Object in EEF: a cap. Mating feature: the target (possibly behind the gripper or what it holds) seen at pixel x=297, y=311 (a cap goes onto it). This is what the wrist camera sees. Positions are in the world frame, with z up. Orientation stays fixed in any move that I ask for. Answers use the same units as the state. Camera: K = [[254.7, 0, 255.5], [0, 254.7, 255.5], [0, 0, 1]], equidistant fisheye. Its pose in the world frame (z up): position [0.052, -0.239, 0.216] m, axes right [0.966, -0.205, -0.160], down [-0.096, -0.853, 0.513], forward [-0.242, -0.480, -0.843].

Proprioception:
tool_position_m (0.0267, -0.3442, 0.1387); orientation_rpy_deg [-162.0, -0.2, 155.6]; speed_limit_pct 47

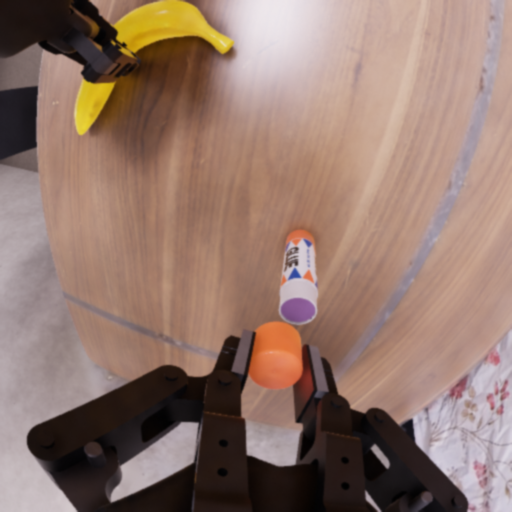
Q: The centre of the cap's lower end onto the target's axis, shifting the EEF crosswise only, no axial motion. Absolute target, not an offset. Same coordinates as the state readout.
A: (0.0371, -0.3492, 0.1387)
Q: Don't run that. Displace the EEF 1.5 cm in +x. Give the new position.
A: (0.0417, -0.3442, 0.1387)
